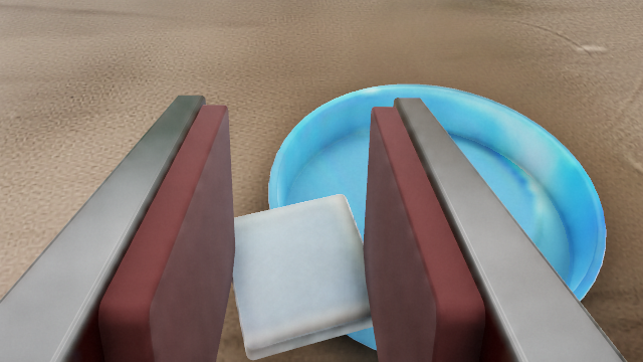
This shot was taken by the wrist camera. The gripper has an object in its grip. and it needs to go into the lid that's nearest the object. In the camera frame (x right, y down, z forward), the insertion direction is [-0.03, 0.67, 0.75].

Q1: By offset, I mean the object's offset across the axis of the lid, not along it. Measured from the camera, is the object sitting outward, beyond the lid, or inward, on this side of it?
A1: Inward
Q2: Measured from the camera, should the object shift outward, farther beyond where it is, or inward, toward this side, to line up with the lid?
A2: Outward
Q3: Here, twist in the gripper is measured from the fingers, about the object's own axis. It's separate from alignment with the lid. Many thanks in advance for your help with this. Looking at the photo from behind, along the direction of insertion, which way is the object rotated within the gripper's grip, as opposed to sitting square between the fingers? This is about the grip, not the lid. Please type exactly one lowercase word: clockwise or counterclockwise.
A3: counterclockwise
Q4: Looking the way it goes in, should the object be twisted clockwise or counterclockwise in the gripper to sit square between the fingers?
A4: It should be twisted clockwise in the gripper.
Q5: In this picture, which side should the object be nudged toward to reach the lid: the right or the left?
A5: It should be nudged toward the right.
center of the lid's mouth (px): (434,187)
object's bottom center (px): (300,275)
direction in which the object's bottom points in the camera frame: [-0.02, 0.67, 0.74]
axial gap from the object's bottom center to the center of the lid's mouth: 19.4 mm
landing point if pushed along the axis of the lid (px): (301,338)
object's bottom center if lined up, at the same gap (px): (452,117)
